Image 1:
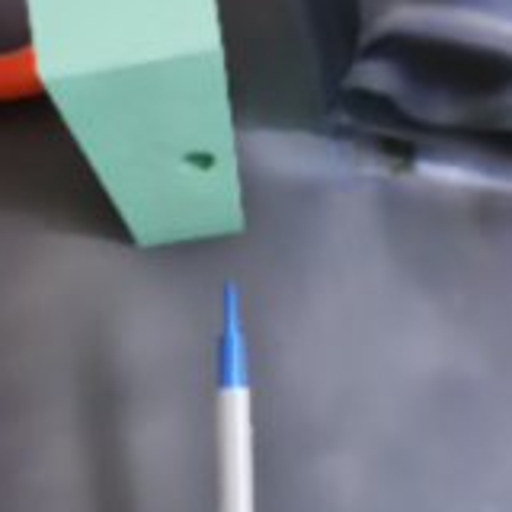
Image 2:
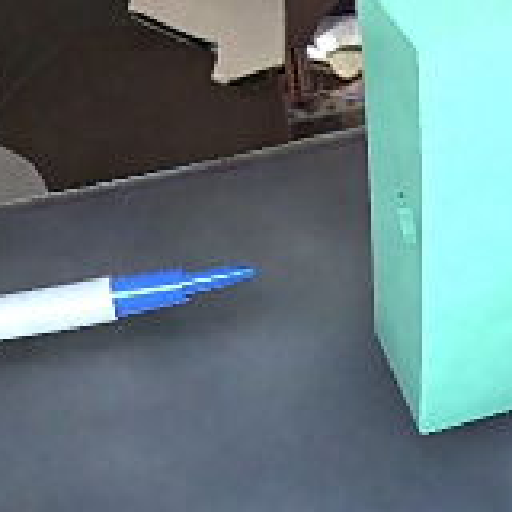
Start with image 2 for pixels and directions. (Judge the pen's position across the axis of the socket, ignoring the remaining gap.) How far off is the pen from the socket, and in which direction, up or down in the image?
1.9 mm down

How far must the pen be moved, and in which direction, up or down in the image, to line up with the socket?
1.9 mm up

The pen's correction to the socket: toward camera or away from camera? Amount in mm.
Away from camera, 2.4 mm.

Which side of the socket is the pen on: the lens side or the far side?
the lens side

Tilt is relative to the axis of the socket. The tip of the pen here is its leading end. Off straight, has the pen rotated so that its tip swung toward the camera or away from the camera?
Toward the camera

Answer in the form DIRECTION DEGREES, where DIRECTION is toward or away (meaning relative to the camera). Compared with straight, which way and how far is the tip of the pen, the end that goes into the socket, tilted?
toward 8

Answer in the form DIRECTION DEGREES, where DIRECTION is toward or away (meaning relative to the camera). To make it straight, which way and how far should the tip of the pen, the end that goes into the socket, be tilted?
away 8
